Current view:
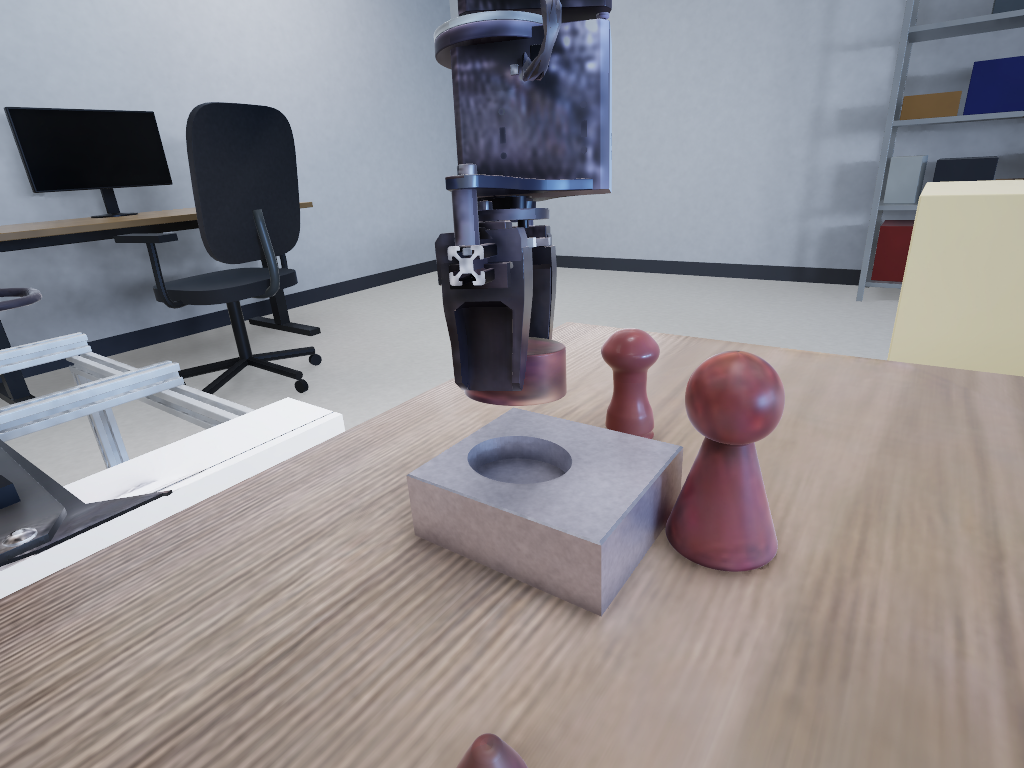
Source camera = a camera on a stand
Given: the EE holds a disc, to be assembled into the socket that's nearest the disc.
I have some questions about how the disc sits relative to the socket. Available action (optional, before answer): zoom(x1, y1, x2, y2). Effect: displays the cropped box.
zoom(440, 350, 610, 520)
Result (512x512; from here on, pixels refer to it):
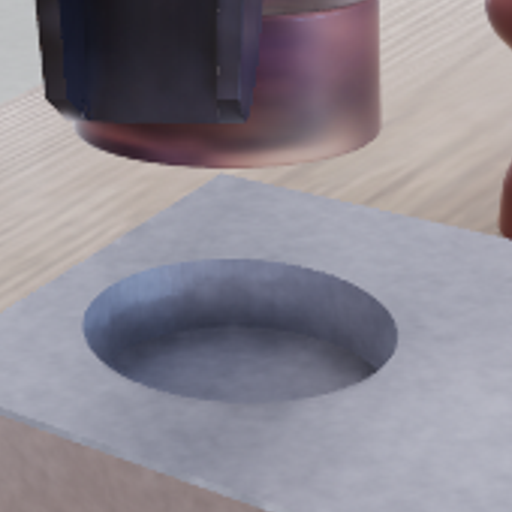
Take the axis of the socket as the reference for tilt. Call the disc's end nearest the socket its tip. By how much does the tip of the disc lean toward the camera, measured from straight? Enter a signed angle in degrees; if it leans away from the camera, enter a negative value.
5.9°
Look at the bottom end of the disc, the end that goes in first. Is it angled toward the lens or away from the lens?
toward
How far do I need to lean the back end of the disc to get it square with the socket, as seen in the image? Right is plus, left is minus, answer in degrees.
-1.5°
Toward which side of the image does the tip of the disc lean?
Left
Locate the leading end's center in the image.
[224, 128]
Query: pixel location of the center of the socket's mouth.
[237, 325]
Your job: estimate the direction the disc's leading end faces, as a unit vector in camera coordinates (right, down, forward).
[0.03, 0.96, 0.27]
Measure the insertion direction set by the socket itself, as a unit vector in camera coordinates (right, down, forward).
[0.06, 0.93, 0.36]
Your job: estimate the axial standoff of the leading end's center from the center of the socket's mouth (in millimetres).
27.7 mm
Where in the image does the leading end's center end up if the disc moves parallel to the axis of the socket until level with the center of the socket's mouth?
[236, 324]
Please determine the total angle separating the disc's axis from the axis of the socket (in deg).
6.1 deg
